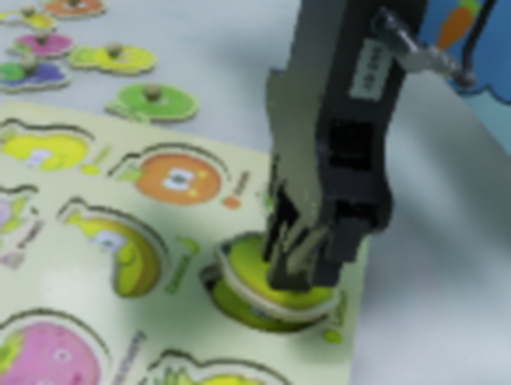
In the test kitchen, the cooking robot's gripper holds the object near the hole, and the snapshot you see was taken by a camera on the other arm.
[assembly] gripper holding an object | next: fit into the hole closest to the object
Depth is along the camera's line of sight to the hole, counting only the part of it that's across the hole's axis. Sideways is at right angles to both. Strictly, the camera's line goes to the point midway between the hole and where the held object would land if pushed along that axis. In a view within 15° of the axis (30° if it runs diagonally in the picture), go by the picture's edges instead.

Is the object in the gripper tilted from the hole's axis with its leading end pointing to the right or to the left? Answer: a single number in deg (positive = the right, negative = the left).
-10
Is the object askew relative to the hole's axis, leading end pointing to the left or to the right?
Left
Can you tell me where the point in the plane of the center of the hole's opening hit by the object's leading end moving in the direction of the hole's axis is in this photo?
(272, 291)
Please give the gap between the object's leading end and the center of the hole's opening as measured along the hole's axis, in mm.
8.1 mm
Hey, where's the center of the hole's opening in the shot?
(265, 290)
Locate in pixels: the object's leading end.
(276, 277)
